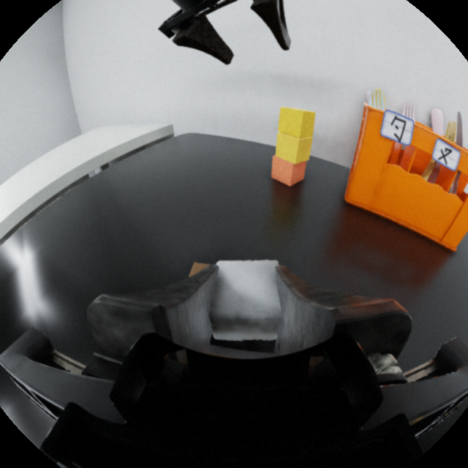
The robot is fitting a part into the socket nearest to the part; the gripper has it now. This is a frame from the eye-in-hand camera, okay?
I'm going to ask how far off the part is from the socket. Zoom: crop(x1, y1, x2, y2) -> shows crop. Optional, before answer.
crop(180, 250, 320, 390)
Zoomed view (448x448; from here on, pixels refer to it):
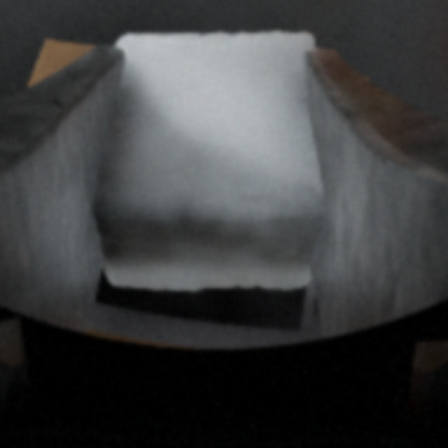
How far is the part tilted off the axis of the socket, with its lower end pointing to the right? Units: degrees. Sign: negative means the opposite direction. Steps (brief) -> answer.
Lower end at (209, 204)
20 mm back along its center line: (210, 139)
If it were straight, that would be at (211, 150)
The difference has a component of 2.1 px to the left
At about 6.7 px/mm, that's 2.1 / 6.7 = 0.3 mm
Its top leans asin(0.3 / 20) = 1° that way, so its lower end points to the right
Final answer: 1
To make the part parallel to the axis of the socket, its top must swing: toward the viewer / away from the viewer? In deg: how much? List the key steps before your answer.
If it were straight, the part would be seen about 24° from end-on
It's seen about 29° from end-on
Its top leans 29 - 24 = 5° away from the viewer, so its lower end points toward the viewer
Final answer: 5° toward
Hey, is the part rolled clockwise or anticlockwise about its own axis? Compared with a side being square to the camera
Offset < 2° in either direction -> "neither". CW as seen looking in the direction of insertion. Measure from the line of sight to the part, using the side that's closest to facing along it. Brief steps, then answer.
Across its lower end, its midline runs from (111, 201) to (307, 203)
Square to the camera, that would run from (111, 201) to (307, 202)
So it's rolled about 0°
Final answer: neither
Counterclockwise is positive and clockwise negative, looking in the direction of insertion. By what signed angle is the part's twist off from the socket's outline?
+8°
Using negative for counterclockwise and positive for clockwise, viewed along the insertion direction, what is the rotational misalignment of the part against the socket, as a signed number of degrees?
-8°
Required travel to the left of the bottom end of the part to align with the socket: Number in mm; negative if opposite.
-0.3
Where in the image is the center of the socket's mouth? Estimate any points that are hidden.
(210, 213)
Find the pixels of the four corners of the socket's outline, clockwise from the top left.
(126, 105), (327, 130), (312, 334), (74, 298)
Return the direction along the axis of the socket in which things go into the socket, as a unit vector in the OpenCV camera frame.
[0.03, 0.72, 0.69]
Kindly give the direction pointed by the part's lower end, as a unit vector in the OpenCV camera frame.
[0.04, 0.79, 0.61]
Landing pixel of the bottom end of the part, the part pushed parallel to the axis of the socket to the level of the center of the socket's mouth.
(209, 208)
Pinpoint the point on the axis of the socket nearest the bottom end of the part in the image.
(210, 209)
